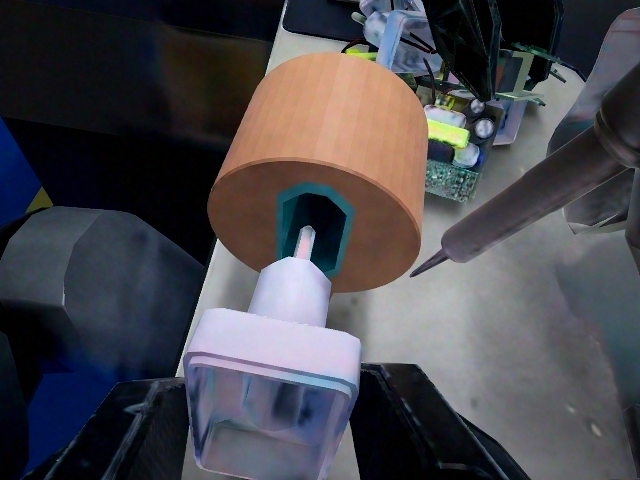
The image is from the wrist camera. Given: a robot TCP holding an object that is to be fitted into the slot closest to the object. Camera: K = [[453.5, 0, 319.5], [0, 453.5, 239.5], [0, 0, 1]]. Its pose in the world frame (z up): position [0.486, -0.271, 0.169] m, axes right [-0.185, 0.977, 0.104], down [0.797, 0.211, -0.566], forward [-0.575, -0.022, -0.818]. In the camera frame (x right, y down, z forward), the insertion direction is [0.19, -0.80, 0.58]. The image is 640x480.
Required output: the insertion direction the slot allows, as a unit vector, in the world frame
[-1.00, 0.00, 0.00]
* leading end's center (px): (304,256)
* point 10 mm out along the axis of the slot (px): (303,269)
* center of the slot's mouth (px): (311,238)
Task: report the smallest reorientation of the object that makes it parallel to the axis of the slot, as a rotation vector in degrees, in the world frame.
[0, 13, -2]
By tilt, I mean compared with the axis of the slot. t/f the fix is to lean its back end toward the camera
false
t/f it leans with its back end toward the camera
true
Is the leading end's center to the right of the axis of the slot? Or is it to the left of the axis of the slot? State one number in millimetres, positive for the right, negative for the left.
-1
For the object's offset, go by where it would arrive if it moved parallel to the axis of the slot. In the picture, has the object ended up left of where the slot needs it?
Yes
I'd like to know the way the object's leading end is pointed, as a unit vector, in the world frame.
[-0.97, -0.03, -0.23]
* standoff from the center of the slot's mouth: 6 mm
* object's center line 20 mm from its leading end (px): (290,315)
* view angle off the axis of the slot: 55.0°
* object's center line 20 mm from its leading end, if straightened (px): (286,325)
